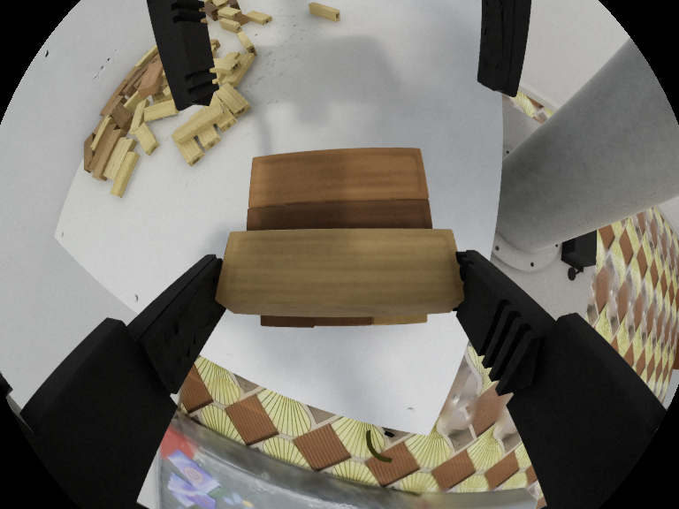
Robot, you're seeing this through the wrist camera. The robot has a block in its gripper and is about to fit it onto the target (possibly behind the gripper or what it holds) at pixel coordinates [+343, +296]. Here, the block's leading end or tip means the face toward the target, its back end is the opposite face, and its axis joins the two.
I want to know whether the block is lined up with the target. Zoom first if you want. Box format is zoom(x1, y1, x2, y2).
zoom(160, 120, 500, 460)
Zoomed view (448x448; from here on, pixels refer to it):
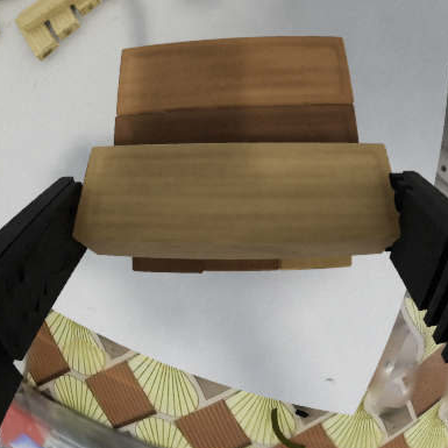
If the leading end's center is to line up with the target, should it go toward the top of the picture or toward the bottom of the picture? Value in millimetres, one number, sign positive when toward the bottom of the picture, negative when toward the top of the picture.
4.5
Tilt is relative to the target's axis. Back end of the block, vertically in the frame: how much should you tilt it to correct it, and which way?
20°, down
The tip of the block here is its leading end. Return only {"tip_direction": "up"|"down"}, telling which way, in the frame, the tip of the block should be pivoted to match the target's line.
{"tip_direction": "up"}
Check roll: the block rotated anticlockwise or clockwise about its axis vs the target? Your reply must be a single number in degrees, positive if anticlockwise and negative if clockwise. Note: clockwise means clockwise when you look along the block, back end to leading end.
-1
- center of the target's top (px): [240, 232]
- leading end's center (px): [238, 213]
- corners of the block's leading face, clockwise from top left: [110, 173], [368, 170], [382, 254], [96, 255]
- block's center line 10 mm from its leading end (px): [237, 194]
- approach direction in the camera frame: [0.04, 0.15, 0.99]
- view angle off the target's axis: 2 degrees
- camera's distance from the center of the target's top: 9.5 cm
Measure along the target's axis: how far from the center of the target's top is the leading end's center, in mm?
Hard to tell from nearly end-on: probably 16 to 27 mm. A side view would settle it.
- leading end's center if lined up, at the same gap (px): [239, 233]
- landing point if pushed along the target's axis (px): [240, 216]
